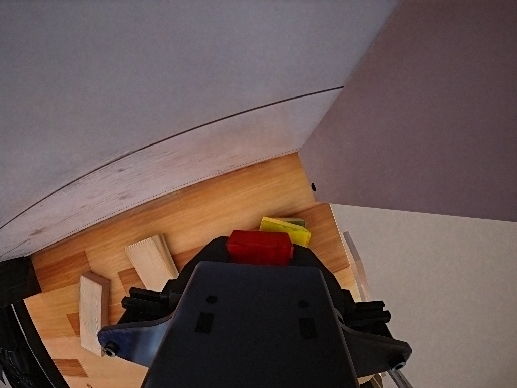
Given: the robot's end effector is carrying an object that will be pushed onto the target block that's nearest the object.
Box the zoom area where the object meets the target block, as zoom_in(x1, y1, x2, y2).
zoom_in(200, 130, 400, 330)
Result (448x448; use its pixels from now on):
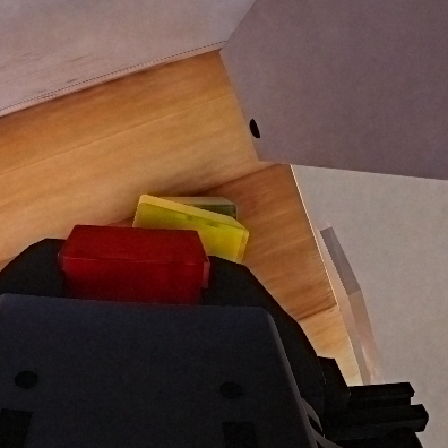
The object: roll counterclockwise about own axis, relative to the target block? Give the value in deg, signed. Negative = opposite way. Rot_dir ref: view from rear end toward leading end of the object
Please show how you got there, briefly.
Across its leading end, its midline runs from (72, 279) to (193, 285)
Matched to the target block, that would run from (74, 267) to (191, 297)
So it's rolled about 12° counterclockwise
So: 12
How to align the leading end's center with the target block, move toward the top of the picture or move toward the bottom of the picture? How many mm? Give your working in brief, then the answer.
Leading end at (133, 282), target block at (180, 271)
Gap along the axis ≈ 3.9 mm
Pushed straight on, it lands at (133, 279)
Its miss has a component of 7.3 px toward the bottom of the picture
Scale that way ≈ 3.88 px/mm
Offset = 7.3 / 3.88 = 1.9 mm
So: Up, 1.9 mm
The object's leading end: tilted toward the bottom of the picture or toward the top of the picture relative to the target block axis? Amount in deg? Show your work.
Leading end at (133, 282)
10 mm back along its center line: (132, 296)
If it were straight, that would be at (131, 293)
The difference has a component of 3.4 px toward the bottom of the picture
At about 4.24 px/mm, that's 3.4 / 4.24 = 0.8 mm
Its rear end leans asin(0.8 / 10) = 5° that way, so its leading end points toward the top of the picture
So: Up, 5°
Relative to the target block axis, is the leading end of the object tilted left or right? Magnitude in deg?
Left, 1°
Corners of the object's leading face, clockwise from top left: (74, 223), (197, 229), (189, 337), (71, 331)
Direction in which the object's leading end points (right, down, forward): [0.02, -0.07, 1.00]
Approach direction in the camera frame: [0.03, 0.01, 1.00]
